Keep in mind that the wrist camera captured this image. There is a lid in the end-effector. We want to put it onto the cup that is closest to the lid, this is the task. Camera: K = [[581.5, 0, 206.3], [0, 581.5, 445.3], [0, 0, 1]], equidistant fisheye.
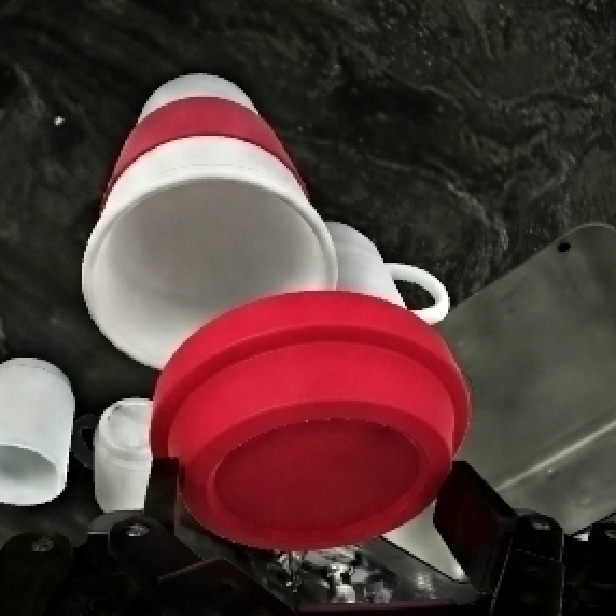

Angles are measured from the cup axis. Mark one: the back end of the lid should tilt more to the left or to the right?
right

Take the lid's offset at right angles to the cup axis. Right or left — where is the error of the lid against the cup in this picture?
Right

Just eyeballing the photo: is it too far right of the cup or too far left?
It's too far right.

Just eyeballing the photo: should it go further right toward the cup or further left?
It should go further left.

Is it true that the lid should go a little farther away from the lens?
No
